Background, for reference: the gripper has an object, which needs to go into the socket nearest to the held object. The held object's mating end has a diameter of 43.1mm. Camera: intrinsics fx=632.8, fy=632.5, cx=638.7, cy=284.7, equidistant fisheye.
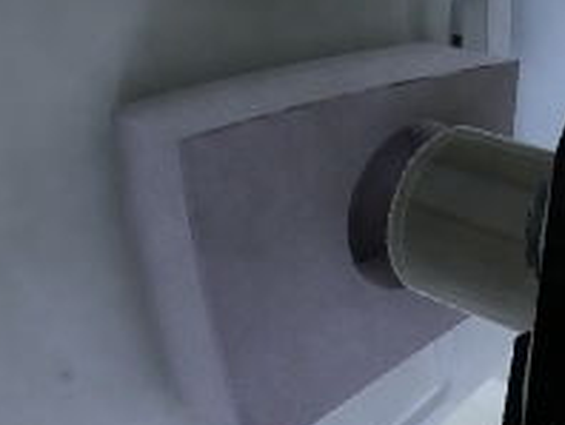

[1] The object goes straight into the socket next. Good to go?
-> Not yet. Tilt the object's back end 9° toward the camera, pivoting on its leading end. Shift the object 2.0 mm down in the image and 2.3 mm toward the camera. Then push it straight in.
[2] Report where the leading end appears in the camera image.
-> (431, 205)
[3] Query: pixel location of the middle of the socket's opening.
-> (413, 207)
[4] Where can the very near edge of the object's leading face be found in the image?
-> (391, 189)
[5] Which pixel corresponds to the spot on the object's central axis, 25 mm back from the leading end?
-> (517, 235)
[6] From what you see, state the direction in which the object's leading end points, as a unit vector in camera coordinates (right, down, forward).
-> [-0.93, -0.33, 0.17]
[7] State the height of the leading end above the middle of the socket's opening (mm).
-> 3.6 mm
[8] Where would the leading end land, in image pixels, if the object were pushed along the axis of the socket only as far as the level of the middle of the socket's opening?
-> (421, 201)
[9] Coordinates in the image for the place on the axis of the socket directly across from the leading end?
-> (423, 210)
